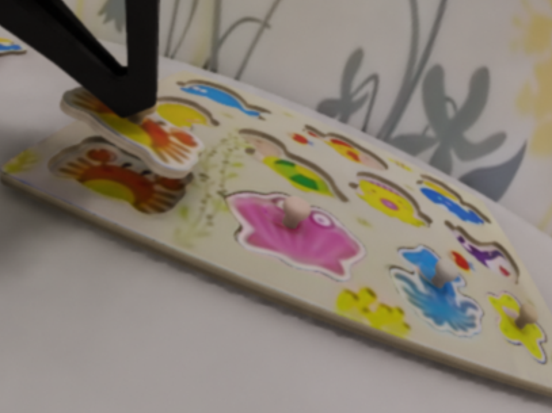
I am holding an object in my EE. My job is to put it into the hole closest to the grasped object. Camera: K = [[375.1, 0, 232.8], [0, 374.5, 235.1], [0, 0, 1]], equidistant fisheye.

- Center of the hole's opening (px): [122, 168]
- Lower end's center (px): [134, 128]
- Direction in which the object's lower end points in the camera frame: [-0.52, 0.70, 0.49]
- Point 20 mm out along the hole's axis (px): [129, 126]
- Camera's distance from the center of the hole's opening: 16.2 cm
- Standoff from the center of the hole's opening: 19.5 mm

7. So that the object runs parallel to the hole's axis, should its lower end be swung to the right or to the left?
Right

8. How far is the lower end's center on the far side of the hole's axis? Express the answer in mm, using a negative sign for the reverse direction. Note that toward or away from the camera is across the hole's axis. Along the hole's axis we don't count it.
-0.4
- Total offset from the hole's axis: 1.9 mm
